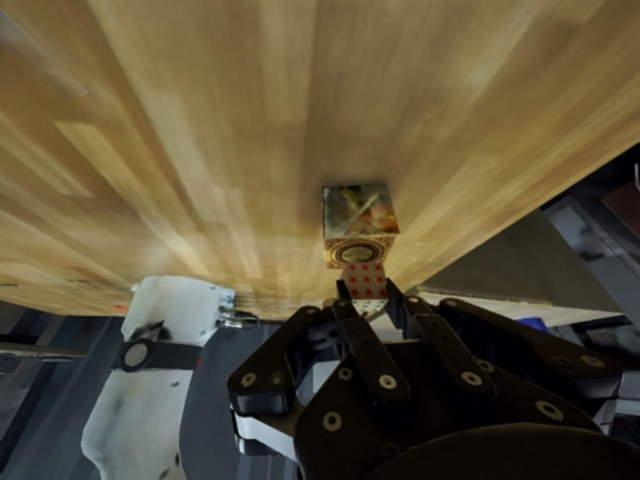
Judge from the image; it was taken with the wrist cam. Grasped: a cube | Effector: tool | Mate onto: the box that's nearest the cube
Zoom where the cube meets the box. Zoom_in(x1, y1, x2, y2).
zoom_in(270, 180, 430, 340)
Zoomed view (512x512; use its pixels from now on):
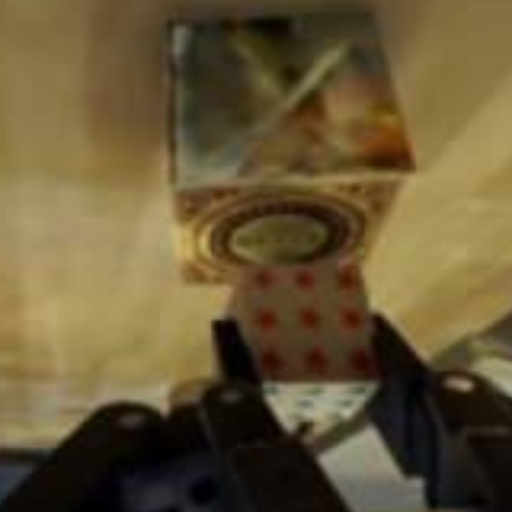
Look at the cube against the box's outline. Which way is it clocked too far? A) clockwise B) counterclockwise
A
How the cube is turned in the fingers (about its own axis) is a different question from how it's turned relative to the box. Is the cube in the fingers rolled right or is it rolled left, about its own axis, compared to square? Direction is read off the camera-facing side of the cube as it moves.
right
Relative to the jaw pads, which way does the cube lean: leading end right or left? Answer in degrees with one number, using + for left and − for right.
-1
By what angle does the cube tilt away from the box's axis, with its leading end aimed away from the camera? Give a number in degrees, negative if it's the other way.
2
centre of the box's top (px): (278, 239)
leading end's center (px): (287, 289)
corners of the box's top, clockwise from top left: (168, 184), (411, 173), (361, 281), (178, 288)
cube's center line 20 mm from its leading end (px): (298, 362)
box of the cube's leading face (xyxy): [222, 260, 361, 313]
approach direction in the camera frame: [-0.01, -0.84, 0.55]
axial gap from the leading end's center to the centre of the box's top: 15 mm
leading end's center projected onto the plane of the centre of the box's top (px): (280, 238)
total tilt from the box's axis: 2°
